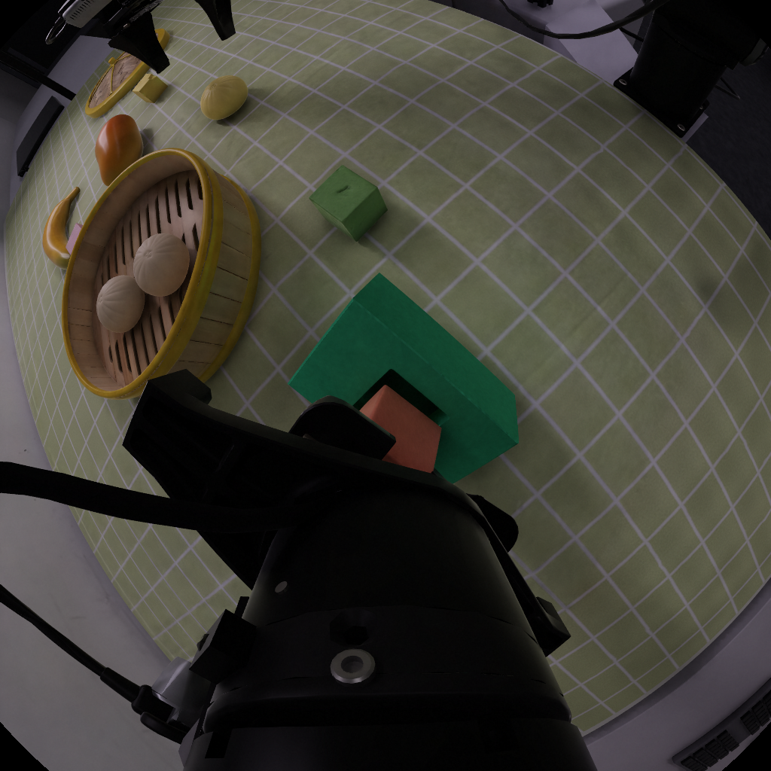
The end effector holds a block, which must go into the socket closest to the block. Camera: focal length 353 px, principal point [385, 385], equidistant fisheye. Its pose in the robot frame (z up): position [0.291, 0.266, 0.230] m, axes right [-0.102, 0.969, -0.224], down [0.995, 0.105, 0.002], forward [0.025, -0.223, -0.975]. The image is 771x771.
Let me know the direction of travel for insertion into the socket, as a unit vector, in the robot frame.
[-0.53, 0.00, -0.85]

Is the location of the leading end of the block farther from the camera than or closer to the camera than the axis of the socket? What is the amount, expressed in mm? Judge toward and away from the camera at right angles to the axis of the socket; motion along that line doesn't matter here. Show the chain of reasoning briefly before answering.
Leading end at [392, 427], socket at [396, 415]
Gap along the axis ≈ 1.1 mm
Pushed straight in, it lands at [392, 425]
Its miss has a component of 10.8 px farther from the camera
Scale that way ≈ 1.58 px/mm
Offset = 10.8 / 1.58 = 6.8 mm
Answer: 6.8 mm farther

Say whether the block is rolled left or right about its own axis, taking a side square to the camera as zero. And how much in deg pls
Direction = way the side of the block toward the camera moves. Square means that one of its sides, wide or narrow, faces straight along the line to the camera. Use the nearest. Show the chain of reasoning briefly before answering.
Across its leading end, its midline runs from [363, 405] to [419, 447]
Square to the camera, that would run from [358, 414] to [425, 439]
So it's rolled about 22° right
Answer: 22° right

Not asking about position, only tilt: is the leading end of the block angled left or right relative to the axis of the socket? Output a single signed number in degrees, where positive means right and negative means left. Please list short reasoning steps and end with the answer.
Leading end at [392, 427]
10 mm back along its center line: [387, 440]
If it were straight, that would be at [387, 440]
The difference has a component of 0.0 px left
At about 2.16 px/mm, that's 0.0 / 2.16 = 0.0 mm
Its back end leans asin(0.0 / 10) = 0° that way
Answer: 0

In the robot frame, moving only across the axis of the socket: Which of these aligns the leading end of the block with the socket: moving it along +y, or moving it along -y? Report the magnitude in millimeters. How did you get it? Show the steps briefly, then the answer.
Move right ≈ -0.1 mm, along [0.24, 0.96, -0.15]
Move farther from the camera ≈ -6.8 mm, along [0.81, -0.29, -0.51]
y: -0.1 × 0.96 + -6.8 × -0.29 = 1.9 mm
Answer: 1.9 mm +y

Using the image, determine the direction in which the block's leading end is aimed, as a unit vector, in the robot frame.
[-0.53, 0.00, -0.85]

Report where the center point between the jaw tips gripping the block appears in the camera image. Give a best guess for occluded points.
[374, 454]

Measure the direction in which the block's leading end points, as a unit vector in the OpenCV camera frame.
[0.25, -0.53, 0.81]
